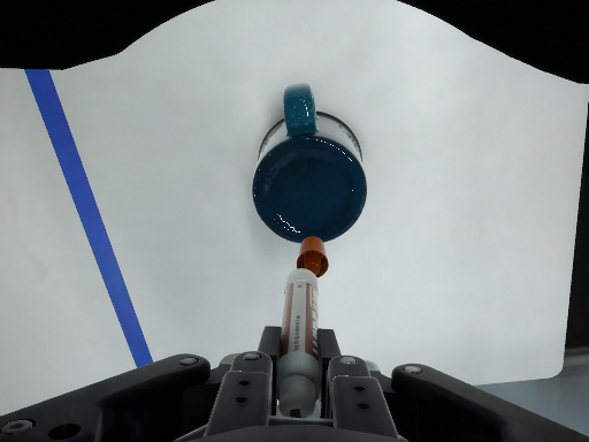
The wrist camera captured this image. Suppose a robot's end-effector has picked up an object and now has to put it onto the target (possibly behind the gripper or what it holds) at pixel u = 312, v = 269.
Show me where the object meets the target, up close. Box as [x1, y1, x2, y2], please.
[250, 240, 370, 360]
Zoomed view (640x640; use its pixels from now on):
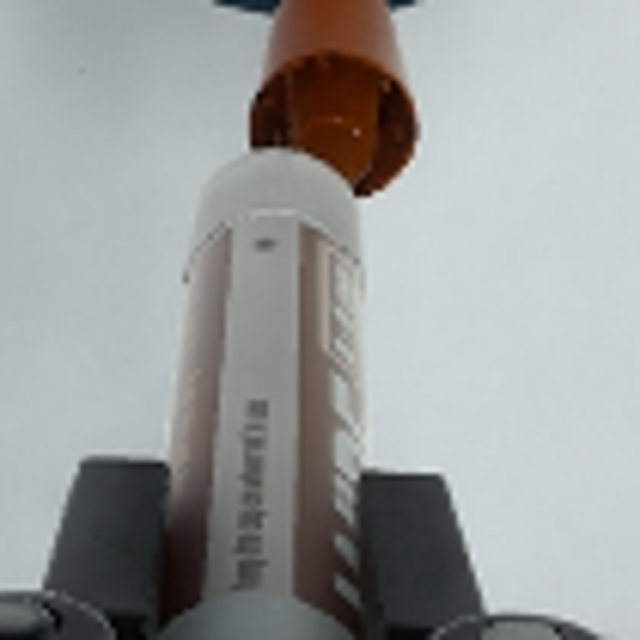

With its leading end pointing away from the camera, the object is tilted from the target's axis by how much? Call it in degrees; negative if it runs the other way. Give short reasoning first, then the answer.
If it were straight, the object would be seen about 32° from end-on
It's seen about 24° from end-on
Its rear end leans 32 - 24 = 8° toward the camera, so its leading end points away from the camera
So: 8

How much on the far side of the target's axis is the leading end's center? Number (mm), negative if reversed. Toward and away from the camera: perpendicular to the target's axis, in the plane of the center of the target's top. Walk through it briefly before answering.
Leading end at [276, 229], target at [333, 154]
Gap along the axis ≈ 10.3 mm
Pushed straight on, it lands at [278, 178]
Its miss has a component of 24.6 px away from the camera
Scale that way ≈ 8.19 px/mm
Offset = 24.6 / 8.19 = 3.0 mm
So: 3.0

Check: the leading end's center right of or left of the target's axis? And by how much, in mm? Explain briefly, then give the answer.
Leading end at [276, 229], target at [333, 154]
Gap along the axis ≈ 10.3 mm
Pushed straight on, it lands at [278, 178]
Its miss has a component of 54.3 px left
Scale that way ≈ 9.32 px/mm
Offset = 54.3 / 9.32 = 5.8 mm
So: 5.8 mm left

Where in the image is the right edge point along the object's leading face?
[362, 231]

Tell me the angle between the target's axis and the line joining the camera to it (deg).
30

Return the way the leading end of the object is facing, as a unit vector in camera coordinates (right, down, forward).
[0.03, -0.27, 0.96]

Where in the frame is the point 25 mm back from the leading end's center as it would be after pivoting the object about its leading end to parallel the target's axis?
[270, 371]
